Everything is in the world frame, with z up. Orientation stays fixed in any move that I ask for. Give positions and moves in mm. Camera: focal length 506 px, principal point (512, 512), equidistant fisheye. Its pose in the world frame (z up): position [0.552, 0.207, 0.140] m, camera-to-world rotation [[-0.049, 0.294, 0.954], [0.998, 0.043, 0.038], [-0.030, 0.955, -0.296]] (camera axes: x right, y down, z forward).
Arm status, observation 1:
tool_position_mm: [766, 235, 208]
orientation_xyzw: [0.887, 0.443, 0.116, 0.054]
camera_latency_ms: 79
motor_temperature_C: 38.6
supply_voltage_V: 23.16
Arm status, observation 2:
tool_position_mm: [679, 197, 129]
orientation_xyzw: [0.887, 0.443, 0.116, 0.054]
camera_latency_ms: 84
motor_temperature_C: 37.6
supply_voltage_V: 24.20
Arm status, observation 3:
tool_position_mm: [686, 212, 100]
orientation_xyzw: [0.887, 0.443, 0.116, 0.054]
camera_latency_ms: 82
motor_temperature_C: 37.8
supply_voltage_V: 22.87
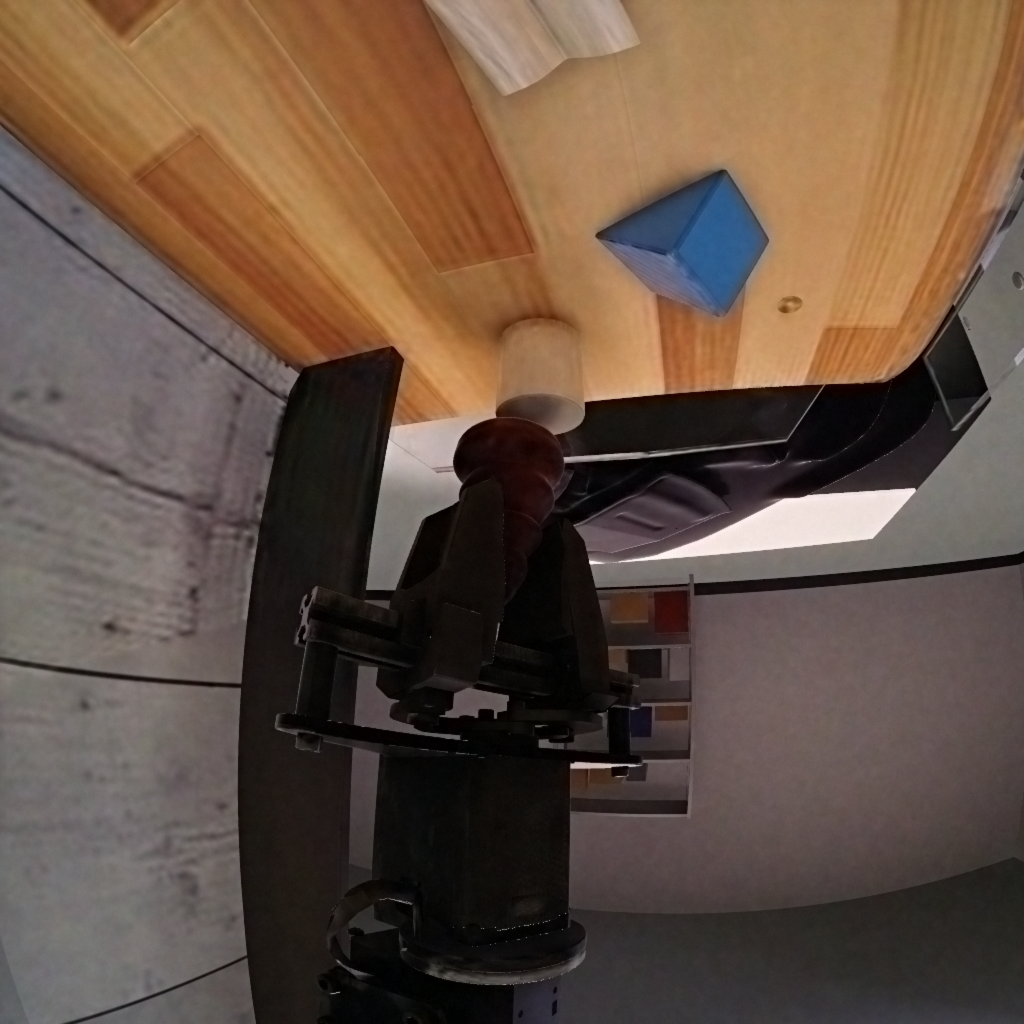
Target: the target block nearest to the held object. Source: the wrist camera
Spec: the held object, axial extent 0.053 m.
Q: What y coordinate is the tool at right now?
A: 212 mm
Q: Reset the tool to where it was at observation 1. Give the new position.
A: [766, 235, 208]
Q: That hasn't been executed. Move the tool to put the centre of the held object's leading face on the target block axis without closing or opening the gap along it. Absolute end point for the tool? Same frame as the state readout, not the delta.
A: [686, 221, 100]
